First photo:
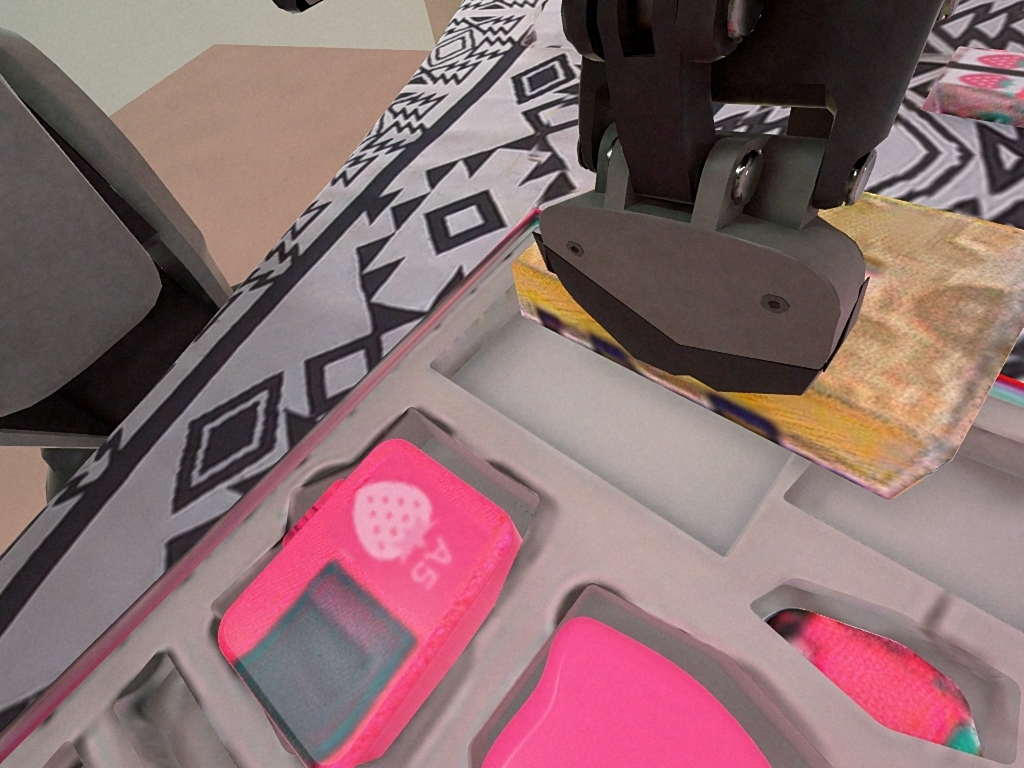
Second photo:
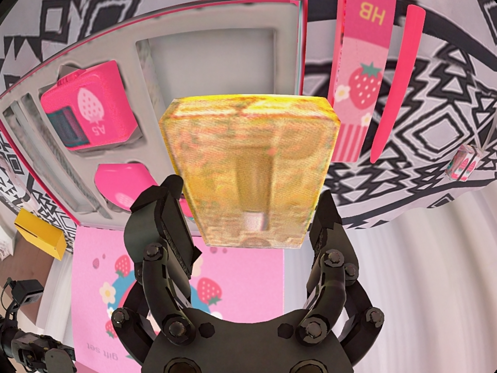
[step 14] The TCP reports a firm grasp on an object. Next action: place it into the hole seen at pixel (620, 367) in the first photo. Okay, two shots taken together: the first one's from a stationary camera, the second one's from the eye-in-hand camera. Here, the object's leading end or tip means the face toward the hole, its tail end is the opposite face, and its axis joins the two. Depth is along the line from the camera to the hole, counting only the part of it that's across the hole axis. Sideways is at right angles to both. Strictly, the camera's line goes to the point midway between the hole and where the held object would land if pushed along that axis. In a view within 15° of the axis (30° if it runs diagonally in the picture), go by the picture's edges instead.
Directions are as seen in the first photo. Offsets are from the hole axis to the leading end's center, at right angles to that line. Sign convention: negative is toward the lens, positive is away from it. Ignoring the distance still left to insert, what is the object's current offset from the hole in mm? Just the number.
14.7
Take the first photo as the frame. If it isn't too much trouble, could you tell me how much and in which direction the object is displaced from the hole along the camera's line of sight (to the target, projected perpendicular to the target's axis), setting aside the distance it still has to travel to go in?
14.7 mm away from the camera
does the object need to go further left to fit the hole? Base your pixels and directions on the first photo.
yes
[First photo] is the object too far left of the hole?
no
